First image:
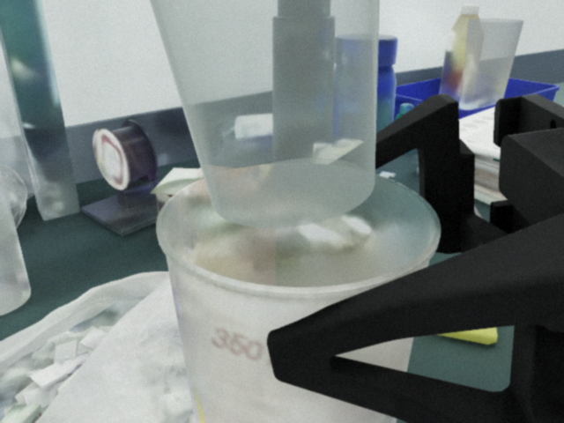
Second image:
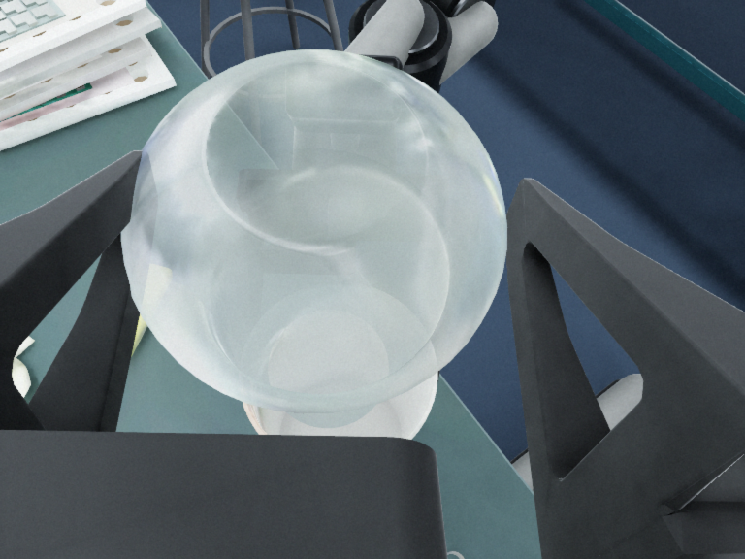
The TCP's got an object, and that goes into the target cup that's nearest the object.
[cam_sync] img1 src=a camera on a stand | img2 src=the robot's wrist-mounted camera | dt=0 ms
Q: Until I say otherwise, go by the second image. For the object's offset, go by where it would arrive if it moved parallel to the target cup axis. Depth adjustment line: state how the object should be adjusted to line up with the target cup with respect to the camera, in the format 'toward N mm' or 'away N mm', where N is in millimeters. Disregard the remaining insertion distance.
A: away 1.5 mm
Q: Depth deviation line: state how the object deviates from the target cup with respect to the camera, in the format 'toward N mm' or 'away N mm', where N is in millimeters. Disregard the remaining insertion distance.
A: toward 1.5 mm
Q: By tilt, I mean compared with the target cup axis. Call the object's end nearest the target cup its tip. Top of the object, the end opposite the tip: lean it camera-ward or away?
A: Away
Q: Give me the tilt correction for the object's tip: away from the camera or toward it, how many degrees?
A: Toward the camera, 7.3°
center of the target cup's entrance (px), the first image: [297, 210]
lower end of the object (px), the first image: [292, 187]
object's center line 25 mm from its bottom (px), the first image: [281, 111]
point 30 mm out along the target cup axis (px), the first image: [298, 117]
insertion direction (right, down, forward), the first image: [0.01, 0.89, 0.45]
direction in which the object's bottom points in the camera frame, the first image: [0.13, 0.88, 0.45]
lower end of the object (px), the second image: [328, 366]
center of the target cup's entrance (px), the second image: [338, 367]
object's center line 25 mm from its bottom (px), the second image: [327, 351]
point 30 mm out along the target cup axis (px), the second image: [338, 340]
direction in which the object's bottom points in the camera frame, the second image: [-0.05, 0.38, 0.92]
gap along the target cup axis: 5.8 mm
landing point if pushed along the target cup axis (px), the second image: [329, 371]
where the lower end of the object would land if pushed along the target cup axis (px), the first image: [292, 204]
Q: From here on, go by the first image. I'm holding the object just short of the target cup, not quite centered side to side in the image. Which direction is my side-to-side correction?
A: Rightward.
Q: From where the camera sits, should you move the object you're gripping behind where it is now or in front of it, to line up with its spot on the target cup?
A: In front
